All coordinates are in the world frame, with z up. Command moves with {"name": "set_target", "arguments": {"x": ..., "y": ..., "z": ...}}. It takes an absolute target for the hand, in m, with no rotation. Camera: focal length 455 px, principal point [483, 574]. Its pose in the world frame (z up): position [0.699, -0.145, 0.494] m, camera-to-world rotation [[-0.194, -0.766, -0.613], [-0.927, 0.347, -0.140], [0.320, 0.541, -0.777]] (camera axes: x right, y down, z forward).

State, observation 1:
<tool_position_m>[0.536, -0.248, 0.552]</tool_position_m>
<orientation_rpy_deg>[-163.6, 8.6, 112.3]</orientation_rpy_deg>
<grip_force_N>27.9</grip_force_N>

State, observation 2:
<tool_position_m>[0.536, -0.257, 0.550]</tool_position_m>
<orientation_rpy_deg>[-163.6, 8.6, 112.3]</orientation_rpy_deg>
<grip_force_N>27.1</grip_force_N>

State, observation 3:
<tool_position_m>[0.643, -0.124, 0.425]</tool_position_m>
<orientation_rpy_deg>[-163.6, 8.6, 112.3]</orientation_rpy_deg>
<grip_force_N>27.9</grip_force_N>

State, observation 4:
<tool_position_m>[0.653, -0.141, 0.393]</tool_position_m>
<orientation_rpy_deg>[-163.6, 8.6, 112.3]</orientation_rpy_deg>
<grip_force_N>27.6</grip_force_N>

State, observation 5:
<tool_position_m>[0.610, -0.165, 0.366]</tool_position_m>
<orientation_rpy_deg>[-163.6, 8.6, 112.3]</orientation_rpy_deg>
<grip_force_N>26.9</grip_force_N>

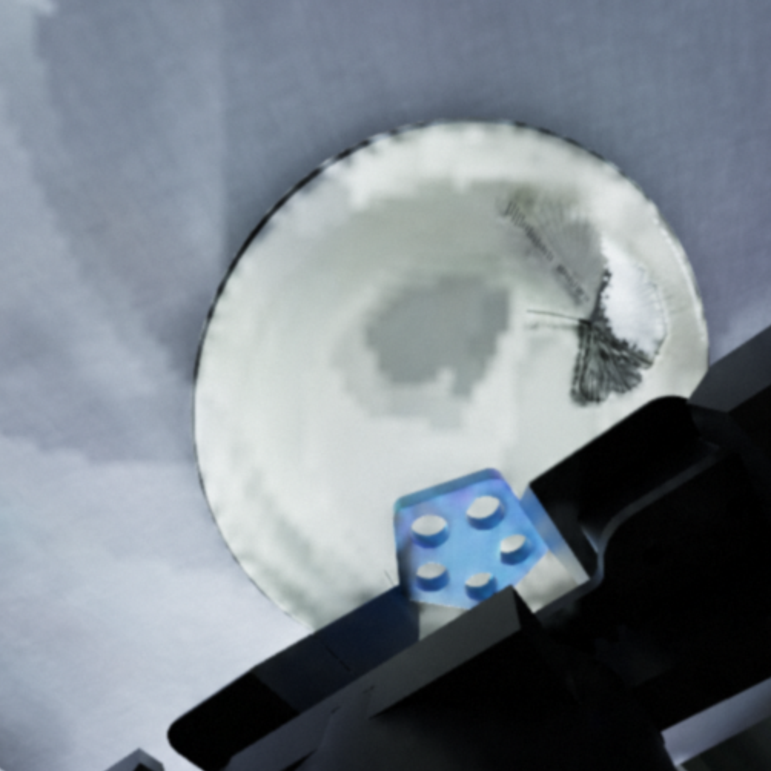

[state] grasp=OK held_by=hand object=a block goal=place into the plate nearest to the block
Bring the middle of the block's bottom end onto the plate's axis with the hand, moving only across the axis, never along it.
{"name": "set_target", "arguments": {"x": 0.625, "y": -0.182, "z": 0.366}}
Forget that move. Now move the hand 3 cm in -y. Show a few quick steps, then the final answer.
Now at [0.610, -0.165, 0.366]
Move by [0.000, -0.030, 0.000]
x: 0.610 + 0.000 = 0.610
y: -0.165 - 0.030 = -0.195
z: 0.366 + 0.000 = 0.366
So: {"name": "set_target", "arguments": {"x": 0.610, "y": -0.195, "z": 0.366}}
